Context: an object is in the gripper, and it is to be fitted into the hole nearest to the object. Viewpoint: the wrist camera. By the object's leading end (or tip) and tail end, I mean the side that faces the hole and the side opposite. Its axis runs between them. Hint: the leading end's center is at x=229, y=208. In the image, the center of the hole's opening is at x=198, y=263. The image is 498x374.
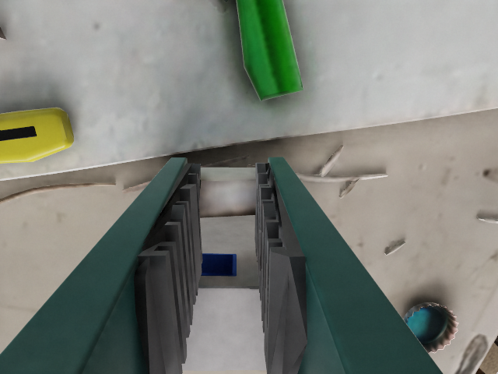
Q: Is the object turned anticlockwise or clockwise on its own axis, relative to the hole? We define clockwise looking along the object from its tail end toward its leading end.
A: Anticlockwise
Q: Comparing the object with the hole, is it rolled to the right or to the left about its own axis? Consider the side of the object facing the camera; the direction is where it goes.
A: Right
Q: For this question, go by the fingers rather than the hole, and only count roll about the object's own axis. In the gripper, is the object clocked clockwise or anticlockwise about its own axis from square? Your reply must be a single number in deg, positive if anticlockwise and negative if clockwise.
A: 8
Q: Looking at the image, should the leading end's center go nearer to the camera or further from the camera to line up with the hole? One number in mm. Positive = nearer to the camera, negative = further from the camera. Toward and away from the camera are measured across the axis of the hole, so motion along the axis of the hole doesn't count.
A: -1
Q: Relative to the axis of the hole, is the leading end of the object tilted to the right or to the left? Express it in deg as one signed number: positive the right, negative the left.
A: 1
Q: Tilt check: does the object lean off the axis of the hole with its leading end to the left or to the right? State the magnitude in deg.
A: Right, 1°
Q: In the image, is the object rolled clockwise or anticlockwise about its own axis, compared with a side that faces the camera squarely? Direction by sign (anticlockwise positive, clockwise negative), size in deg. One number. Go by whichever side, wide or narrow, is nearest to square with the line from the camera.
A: 7
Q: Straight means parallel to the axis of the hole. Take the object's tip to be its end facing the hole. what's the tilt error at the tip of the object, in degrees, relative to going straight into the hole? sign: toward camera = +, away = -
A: -8°
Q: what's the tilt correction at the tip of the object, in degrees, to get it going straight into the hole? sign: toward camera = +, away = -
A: +8°
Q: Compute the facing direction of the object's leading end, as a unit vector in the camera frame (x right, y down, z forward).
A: [-0.03, 0.93, 0.36]
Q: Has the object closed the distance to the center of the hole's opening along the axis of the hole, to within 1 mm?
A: No
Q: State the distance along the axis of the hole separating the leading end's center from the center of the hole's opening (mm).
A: 17 mm
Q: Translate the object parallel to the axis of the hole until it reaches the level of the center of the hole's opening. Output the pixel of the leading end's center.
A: x=228, y=265
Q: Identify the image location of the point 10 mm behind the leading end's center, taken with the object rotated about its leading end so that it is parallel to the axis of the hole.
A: x=230, y=172
